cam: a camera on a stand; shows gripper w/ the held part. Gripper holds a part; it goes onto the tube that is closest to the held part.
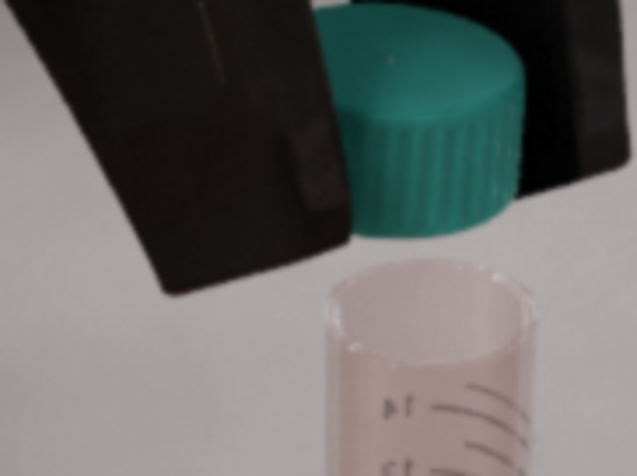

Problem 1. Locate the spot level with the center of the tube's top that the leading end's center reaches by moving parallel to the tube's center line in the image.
(379, 260)

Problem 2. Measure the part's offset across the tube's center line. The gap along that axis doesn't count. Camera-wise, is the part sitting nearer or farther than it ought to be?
farther

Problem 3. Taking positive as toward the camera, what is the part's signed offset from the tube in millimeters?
-7.5 mm

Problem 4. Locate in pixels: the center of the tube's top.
(431, 312)

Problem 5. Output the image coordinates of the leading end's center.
(380, 177)

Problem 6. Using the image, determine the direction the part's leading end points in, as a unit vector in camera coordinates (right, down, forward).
[-0.12, 0.89, 0.45]

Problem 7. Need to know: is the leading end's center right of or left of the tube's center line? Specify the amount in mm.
4.2 mm left

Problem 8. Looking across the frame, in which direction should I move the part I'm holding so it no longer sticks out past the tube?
To the right.

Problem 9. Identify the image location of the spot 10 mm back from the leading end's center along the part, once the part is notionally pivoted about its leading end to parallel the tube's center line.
(382, 66)

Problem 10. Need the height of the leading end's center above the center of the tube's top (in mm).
7.6

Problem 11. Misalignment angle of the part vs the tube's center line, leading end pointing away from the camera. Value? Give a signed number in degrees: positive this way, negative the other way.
-4

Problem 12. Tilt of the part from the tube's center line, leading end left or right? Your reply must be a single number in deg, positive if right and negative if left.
-3

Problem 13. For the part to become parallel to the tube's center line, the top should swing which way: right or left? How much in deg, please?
3° left
